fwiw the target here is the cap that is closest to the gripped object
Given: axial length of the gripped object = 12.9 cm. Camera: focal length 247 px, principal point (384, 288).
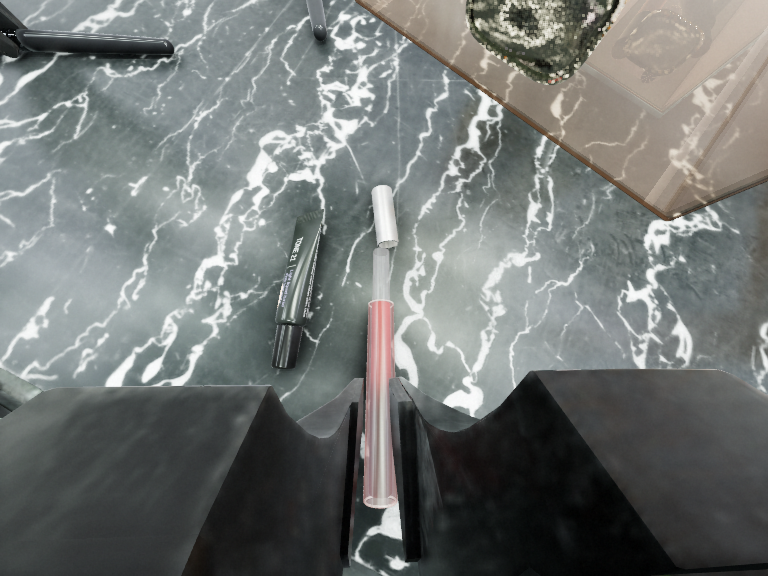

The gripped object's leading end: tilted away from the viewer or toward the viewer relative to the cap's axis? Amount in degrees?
14 deg away

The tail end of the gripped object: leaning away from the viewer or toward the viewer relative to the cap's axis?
toward

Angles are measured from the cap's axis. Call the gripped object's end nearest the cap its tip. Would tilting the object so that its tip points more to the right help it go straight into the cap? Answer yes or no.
no

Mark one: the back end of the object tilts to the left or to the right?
left

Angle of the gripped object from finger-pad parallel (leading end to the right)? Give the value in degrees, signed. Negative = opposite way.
1
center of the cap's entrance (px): (388, 244)
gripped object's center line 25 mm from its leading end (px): (381, 286)
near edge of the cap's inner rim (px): (387, 241)
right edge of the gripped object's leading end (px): (389, 251)
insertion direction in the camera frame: [-0.11, -0.97, 0.21]
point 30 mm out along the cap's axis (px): (393, 289)
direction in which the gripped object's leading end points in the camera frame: [0.00, -0.90, 0.43]
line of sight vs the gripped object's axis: 56 deg
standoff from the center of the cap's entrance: 4.0 mm
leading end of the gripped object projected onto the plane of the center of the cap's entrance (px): (380, 246)
